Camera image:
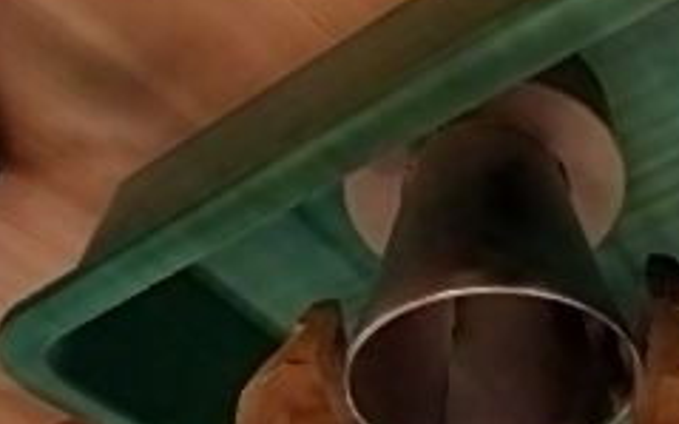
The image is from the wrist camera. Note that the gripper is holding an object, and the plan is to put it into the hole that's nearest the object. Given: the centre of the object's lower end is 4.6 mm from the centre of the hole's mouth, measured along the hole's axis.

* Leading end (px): x=484, y=176
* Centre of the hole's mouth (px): x=485, y=197
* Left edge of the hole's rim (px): x=400, y=201
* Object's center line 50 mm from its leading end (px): x=489, y=300
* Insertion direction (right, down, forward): [-0.04, -0.69, 0.72]
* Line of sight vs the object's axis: 40.0 degrees
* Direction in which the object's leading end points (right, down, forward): [-0.03, -0.69, 0.72]
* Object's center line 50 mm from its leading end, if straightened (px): x=490, y=300
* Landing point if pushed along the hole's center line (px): x=484, y=167
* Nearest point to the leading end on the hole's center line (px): x=486, y=206
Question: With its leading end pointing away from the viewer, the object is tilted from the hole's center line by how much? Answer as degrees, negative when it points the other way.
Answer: -0.2
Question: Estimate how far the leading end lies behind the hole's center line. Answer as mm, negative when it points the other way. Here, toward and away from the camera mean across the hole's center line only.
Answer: -12.4
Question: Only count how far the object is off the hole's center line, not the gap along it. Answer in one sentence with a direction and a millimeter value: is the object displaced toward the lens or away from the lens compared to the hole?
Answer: It is displaced 12.4 mm toward the lens.
